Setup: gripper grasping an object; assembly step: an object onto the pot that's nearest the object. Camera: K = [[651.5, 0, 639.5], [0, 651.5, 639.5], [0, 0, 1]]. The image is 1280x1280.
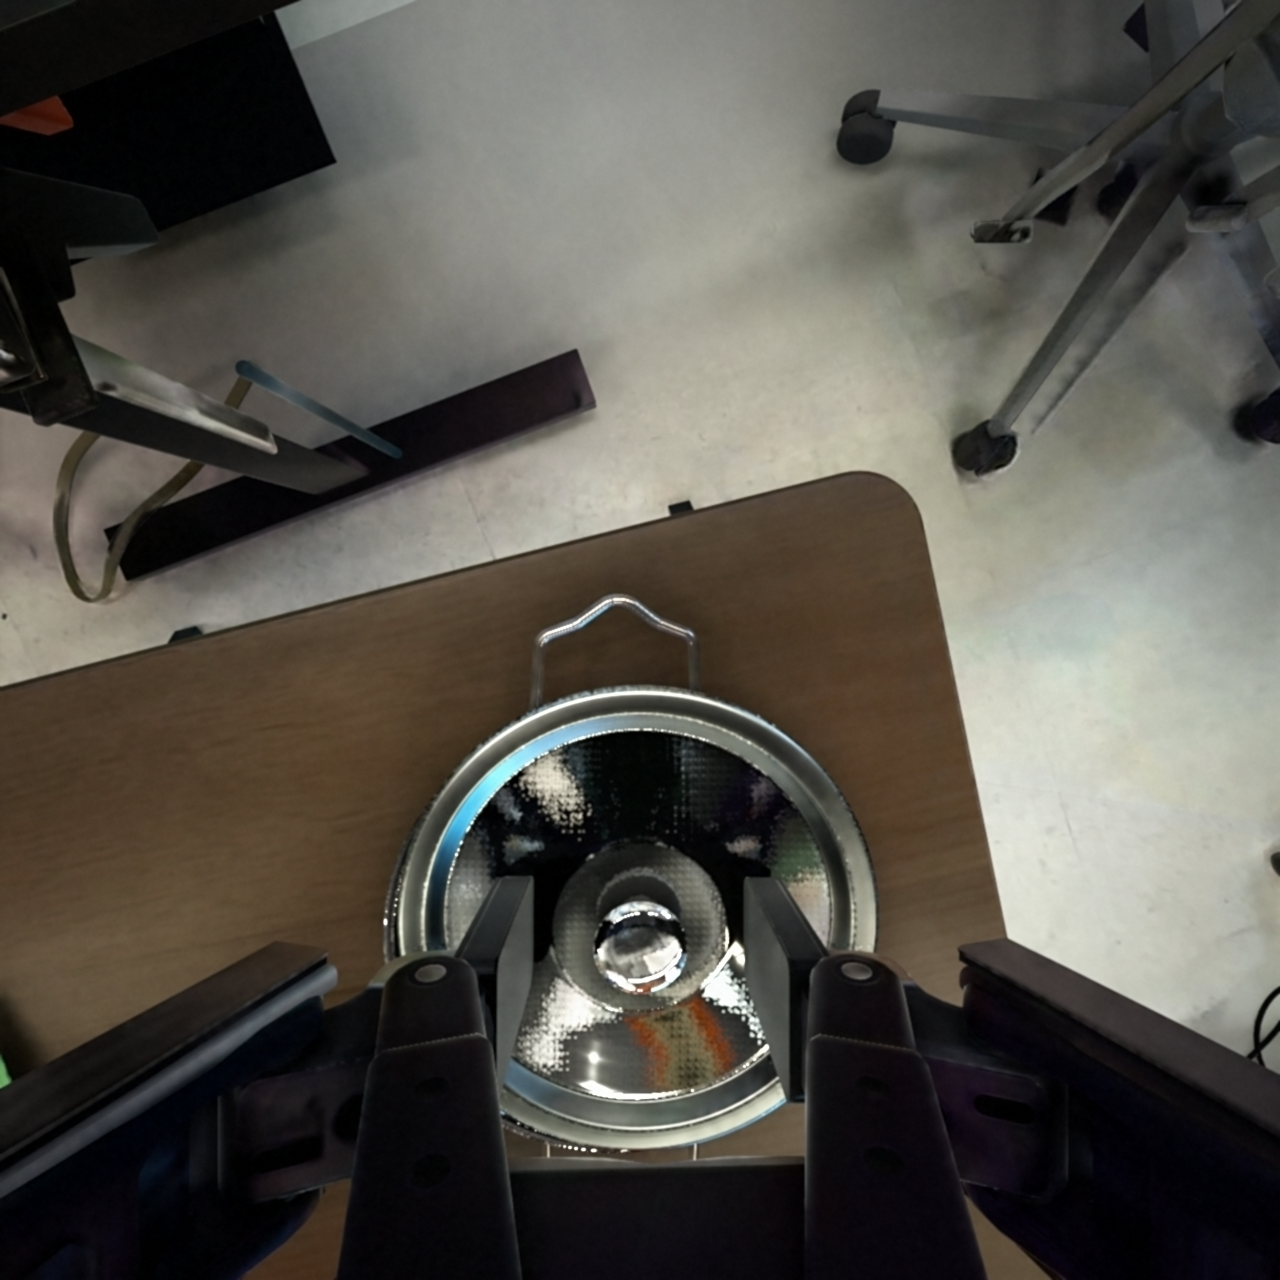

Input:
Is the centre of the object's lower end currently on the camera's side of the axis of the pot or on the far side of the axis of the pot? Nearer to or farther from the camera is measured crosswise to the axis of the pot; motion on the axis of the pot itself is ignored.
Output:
Camera's side

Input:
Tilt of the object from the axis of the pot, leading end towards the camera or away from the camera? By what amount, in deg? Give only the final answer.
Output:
1° away

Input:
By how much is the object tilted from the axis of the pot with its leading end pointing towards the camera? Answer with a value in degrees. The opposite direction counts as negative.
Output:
-1

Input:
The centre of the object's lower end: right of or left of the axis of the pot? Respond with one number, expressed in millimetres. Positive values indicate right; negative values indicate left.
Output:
5

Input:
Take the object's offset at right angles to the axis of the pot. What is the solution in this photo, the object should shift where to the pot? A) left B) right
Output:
A
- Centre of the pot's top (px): (618, 939)
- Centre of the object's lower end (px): (640, 917)
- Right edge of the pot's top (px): (850, 932)
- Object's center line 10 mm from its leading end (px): (640, 943)
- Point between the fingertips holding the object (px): (638, 918)
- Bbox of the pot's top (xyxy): [382, 709, 848, 1155]
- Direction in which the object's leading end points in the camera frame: [-0.01, -0.08, 1.00]
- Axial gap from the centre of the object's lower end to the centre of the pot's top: 1 mm
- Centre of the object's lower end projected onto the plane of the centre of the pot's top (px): (640, 914)
